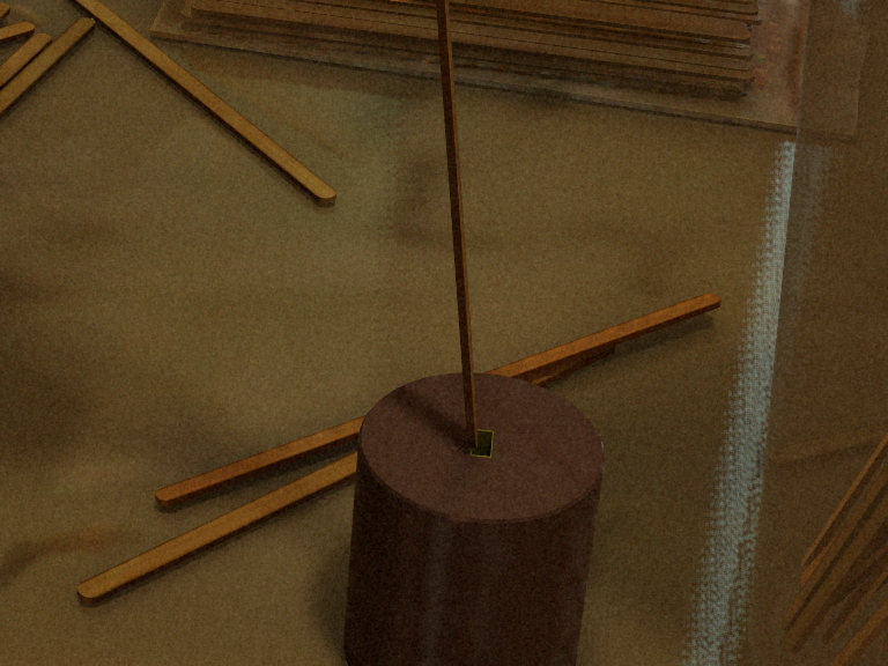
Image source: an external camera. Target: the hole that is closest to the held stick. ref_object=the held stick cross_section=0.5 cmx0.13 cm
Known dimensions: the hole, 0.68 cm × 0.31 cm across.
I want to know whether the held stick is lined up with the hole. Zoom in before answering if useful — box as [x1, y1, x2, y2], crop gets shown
[390, 280, 610, 500]
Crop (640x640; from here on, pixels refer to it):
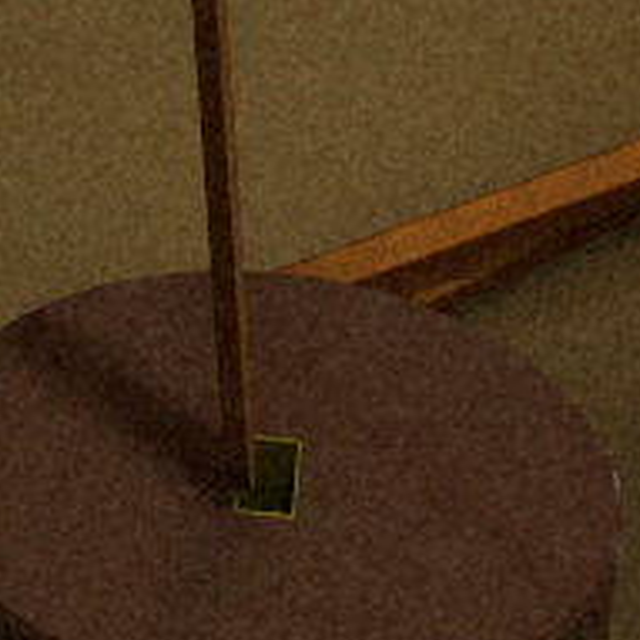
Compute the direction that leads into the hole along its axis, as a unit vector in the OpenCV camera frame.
[-0.08, 0.82, 0.56]
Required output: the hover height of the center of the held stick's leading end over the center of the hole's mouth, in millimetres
0 mm
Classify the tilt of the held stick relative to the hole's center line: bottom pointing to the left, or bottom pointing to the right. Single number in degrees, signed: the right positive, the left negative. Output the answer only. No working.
8
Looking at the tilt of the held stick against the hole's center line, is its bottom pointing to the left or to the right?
Right
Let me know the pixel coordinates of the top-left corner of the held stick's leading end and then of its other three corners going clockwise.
(234, 459), (257, 459), (250, 505), (228, 506)
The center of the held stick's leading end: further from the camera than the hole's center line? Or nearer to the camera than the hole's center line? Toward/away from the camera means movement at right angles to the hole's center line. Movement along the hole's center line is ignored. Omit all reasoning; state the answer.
Nearer
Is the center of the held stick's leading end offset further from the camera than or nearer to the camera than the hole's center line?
Nearer
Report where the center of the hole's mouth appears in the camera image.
(268, 475)
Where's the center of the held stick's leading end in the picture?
(242, 482)
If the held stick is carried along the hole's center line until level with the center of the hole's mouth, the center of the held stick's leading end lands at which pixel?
(242, 486)
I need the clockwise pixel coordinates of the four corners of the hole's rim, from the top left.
(244, 437), (298, 443), (292, 514), (237, 509)
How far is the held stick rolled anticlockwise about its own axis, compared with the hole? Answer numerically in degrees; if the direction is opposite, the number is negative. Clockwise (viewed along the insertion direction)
-1
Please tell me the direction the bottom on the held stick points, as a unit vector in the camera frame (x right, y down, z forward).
[0.06, 0.85, 0.52]
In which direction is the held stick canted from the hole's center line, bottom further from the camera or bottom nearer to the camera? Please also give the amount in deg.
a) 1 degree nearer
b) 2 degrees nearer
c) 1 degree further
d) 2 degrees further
b
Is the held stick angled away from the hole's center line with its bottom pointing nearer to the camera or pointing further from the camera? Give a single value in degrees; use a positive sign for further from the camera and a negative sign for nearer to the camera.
-2
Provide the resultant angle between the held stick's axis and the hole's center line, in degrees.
9 degrees
